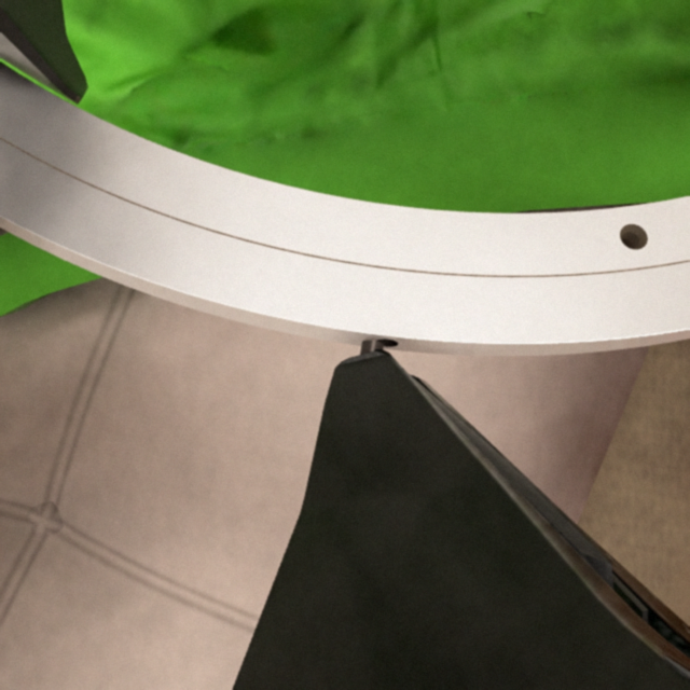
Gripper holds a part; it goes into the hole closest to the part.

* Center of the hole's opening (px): [386, 342]
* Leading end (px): [372, 343]
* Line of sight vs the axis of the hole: 70 deg
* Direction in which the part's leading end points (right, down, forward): [0.13, -0.94, 0.32]
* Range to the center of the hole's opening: 14.7 cm
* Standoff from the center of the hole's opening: 1.2 mm
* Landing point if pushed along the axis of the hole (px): [373, 337]

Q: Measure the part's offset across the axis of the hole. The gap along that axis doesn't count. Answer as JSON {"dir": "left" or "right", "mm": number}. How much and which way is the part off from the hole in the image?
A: {"dir": "left", "mm": 2.7}

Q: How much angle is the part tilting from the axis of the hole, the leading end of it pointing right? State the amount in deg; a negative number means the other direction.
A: 2

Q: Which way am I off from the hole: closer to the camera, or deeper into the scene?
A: Closer to the camera.
